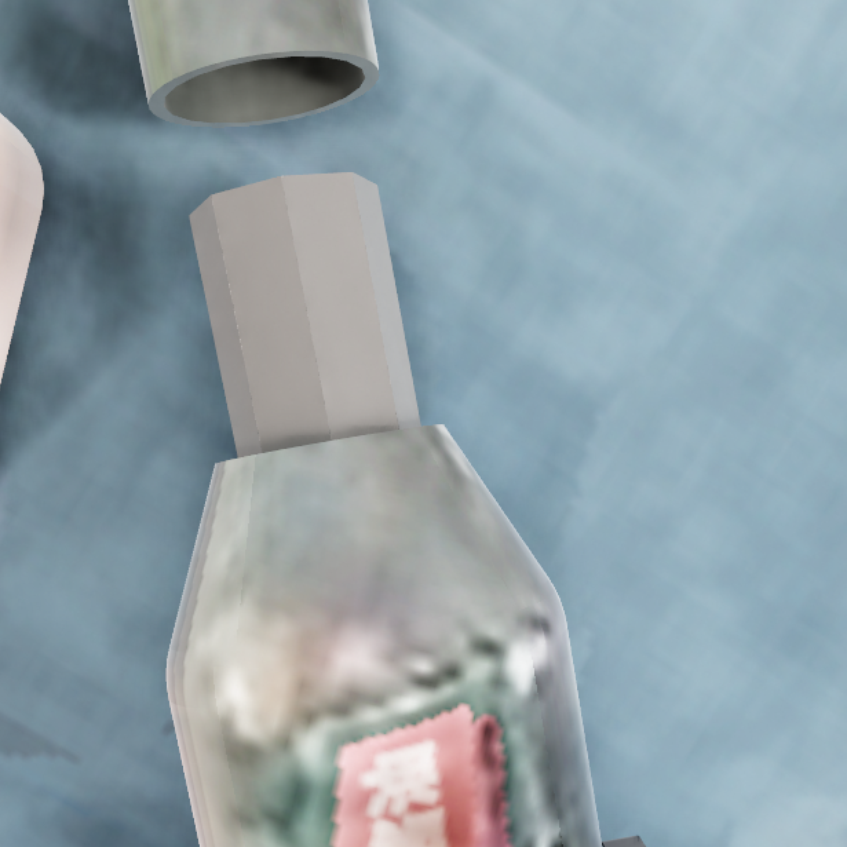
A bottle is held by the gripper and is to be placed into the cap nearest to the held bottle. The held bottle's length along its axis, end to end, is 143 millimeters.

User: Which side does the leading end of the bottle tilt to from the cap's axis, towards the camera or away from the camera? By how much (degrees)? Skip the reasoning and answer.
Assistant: Away, 1°
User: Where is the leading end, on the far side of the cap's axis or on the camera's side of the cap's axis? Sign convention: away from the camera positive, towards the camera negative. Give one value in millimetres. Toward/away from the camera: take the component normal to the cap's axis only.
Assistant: -2
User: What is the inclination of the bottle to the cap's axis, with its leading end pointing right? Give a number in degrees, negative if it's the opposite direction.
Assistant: 0
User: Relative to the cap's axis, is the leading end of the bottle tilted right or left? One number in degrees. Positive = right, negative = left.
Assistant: 0
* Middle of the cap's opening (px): [265, 92]
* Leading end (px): [283, 199]
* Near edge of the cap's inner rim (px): [259, 59]
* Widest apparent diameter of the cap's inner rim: 202 px
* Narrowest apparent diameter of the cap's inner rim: 61 px
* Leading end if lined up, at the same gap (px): [284, 201]
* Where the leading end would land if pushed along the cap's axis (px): [263, 88]
